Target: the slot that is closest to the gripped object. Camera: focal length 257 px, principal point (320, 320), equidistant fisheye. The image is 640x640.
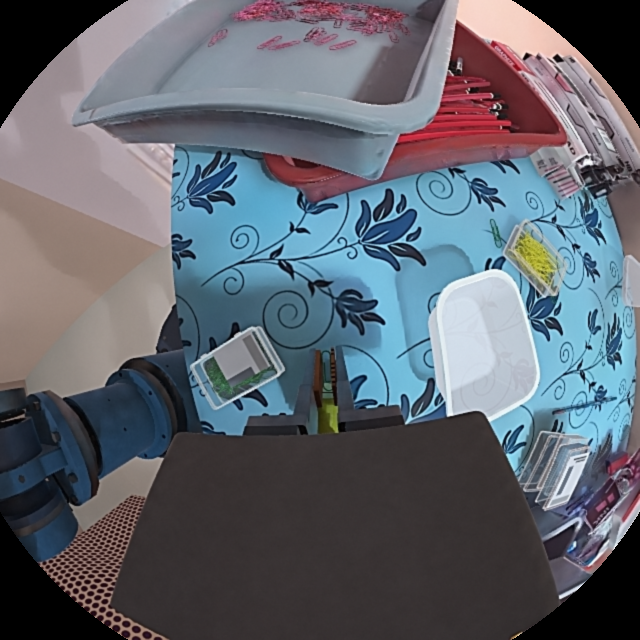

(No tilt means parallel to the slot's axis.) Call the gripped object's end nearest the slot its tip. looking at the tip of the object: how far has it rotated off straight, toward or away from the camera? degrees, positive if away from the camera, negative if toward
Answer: +8°
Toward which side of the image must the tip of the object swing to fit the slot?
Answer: Left
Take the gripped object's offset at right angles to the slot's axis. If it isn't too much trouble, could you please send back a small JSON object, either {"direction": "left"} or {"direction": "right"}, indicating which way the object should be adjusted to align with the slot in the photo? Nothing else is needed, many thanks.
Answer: {"direction": "left"}
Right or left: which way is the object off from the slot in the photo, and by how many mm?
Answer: Right, 1.8 mm
